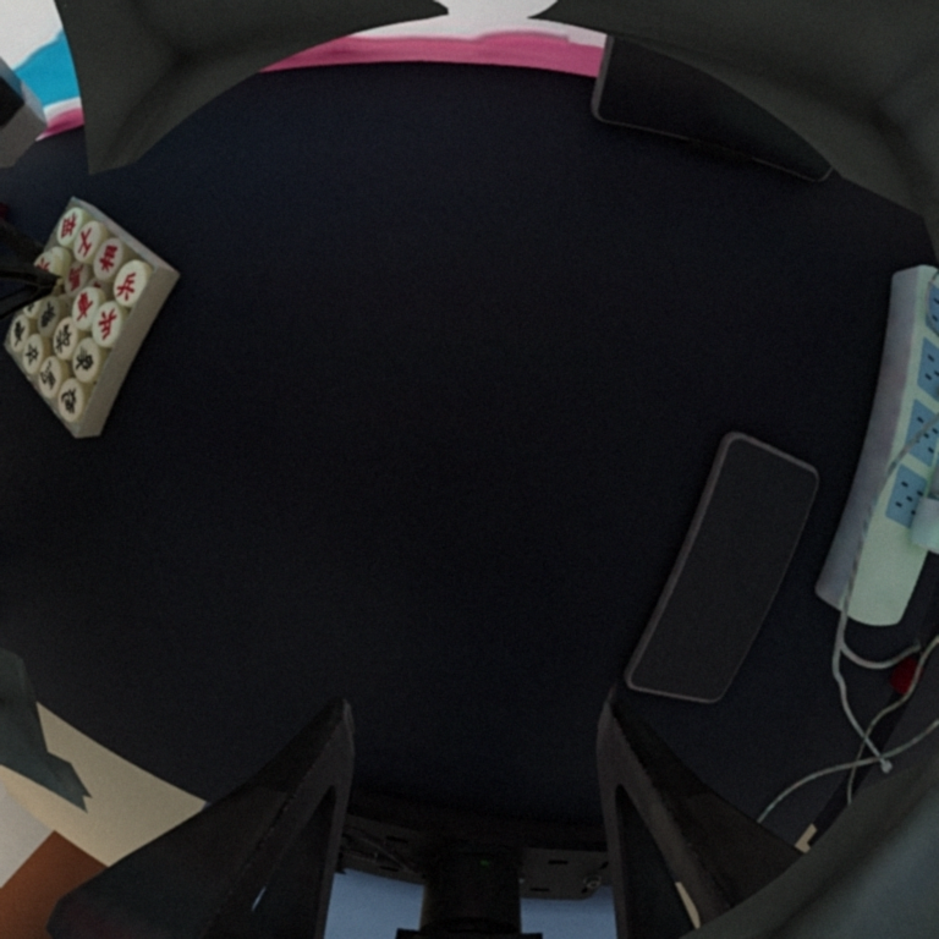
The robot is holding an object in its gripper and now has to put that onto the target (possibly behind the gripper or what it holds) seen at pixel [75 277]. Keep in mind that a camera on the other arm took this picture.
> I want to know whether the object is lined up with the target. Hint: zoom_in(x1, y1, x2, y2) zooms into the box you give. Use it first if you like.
zoom_in(0, 210, 130, 340)
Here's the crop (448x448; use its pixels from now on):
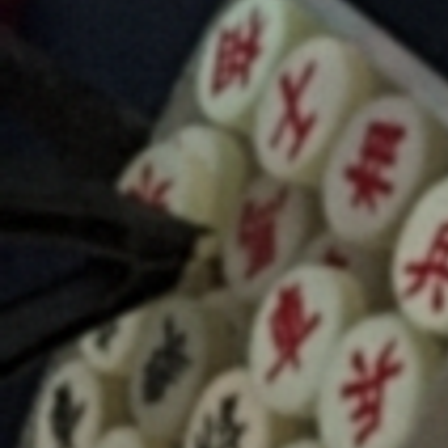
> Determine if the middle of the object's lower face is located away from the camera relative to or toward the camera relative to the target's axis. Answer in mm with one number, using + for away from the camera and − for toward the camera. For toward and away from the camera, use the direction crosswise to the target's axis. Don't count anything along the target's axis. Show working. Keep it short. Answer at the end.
Leading end at (175, 223), target at (261, 233)
Gap along the axis ≈ 20.8 mm
Pushed straight on, it lands at (253, 242)
Its miss has a component of 5.1 px away from the camera
Scale that way ≈ 2.86 px/mm
Offset = 5.1 / 2.86 = 1.8 mm
Final answer: 1.8
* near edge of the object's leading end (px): (213, 233)
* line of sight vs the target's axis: 52°
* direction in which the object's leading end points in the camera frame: [0.02, -0.14, 0.99]
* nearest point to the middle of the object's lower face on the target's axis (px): (184, 213)
